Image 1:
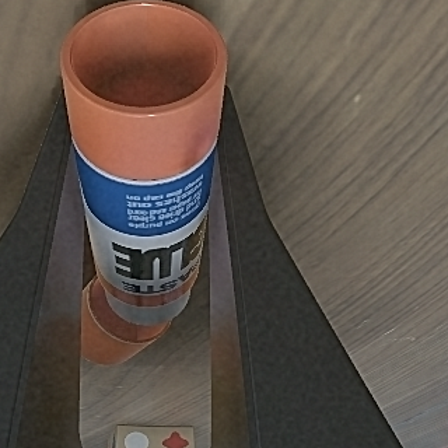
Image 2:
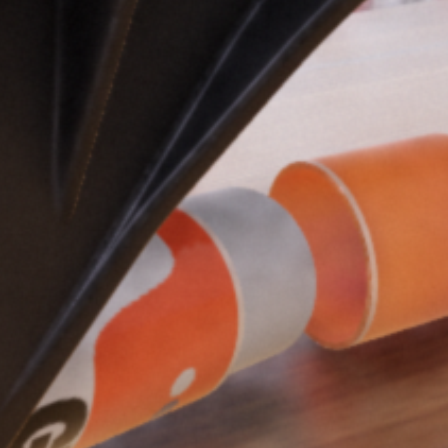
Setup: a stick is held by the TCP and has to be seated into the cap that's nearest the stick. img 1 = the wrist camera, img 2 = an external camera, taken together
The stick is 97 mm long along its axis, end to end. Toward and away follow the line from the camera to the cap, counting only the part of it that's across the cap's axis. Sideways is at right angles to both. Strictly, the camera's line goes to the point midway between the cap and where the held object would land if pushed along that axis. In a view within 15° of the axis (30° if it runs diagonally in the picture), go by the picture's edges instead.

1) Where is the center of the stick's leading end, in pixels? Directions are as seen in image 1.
(147, 287)
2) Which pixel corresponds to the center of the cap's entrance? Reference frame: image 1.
(131, 302)
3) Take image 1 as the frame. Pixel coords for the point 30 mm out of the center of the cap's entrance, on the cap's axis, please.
(176, 259)
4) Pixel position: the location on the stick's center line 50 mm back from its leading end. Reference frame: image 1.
(146, 202)
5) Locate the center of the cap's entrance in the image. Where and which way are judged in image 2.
(314, 256)
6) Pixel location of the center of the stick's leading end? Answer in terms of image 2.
(243, 273)
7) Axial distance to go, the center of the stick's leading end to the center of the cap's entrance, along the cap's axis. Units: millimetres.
12 mm
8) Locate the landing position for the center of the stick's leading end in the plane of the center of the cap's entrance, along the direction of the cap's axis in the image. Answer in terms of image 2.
(314, 254)
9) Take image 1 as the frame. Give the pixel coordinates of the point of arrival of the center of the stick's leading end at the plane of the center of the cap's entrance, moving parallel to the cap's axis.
(131, 303)
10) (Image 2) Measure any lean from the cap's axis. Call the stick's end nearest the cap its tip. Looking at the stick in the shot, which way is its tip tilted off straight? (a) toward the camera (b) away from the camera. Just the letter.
b
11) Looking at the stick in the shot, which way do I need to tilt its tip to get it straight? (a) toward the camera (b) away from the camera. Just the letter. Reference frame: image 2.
a
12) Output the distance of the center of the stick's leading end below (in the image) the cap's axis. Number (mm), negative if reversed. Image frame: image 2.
0
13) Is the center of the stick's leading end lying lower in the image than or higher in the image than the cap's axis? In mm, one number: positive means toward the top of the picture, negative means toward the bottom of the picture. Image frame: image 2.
0
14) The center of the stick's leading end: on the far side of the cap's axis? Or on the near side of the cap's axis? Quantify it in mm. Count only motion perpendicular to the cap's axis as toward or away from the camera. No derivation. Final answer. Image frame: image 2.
0 mm
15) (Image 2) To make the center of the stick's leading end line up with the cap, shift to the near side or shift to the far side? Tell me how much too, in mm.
0 mm
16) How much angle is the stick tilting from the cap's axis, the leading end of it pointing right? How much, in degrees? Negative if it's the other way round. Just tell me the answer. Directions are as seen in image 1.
16
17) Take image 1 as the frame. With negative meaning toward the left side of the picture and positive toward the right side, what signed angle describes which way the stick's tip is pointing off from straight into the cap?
+16°
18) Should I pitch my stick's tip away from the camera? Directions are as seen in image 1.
No.
